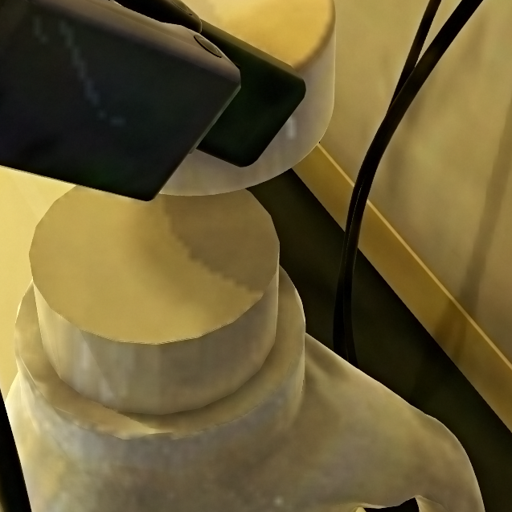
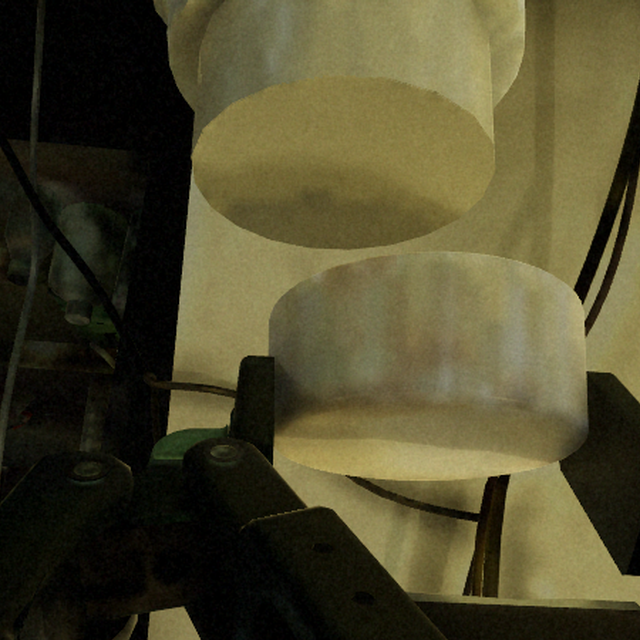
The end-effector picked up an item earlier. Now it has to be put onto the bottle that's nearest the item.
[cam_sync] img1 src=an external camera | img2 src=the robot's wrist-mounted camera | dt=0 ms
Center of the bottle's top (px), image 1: (153, 247)
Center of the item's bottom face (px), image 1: (194, 103)
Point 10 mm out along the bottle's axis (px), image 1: (151, 215)
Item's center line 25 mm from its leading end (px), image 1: (191, 12)
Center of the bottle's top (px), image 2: (341, 177)
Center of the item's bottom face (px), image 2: (421, 321)
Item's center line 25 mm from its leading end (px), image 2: (422, 440)
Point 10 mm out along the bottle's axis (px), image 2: (340, 225)
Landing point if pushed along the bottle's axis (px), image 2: (420, 238)
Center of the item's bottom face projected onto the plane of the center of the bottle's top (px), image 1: (196, 165)
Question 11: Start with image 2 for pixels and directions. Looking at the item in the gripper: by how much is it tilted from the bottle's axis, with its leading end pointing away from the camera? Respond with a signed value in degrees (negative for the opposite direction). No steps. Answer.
0.0
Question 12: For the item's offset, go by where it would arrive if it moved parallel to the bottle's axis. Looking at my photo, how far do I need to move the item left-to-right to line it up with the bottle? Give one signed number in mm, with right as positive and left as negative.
-15.3 mm
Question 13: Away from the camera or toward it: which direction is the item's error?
Away from the camera.
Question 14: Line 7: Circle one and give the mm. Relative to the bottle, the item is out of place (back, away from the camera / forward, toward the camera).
Back, away from the camera, 23.6 mm
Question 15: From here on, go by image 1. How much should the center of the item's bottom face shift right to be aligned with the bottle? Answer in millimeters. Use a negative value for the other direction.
-10.5
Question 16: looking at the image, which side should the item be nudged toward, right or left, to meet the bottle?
left
